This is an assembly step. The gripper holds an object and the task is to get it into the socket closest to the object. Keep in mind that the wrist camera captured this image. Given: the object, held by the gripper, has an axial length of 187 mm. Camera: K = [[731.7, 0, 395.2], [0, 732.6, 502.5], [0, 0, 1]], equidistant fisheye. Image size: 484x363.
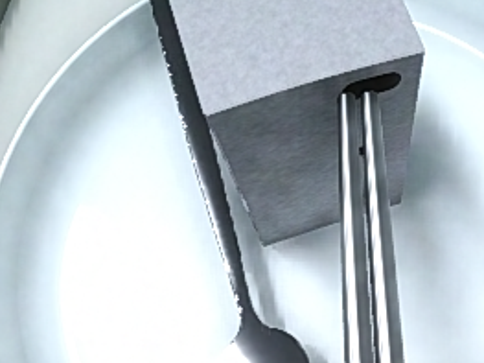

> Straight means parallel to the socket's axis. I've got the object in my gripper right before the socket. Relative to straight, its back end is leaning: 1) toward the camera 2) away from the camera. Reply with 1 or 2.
1

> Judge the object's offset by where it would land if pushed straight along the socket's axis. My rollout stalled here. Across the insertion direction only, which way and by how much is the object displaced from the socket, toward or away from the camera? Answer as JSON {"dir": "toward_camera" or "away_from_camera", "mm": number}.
{"dir": "toward_camera", "mm": 2.1}
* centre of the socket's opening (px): (371, 86)
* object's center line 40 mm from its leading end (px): (370, 308)
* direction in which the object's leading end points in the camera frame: [-0.06, -1.00, -0.06]
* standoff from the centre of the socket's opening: 1.7 mm
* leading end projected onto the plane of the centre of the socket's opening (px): (355, 86)
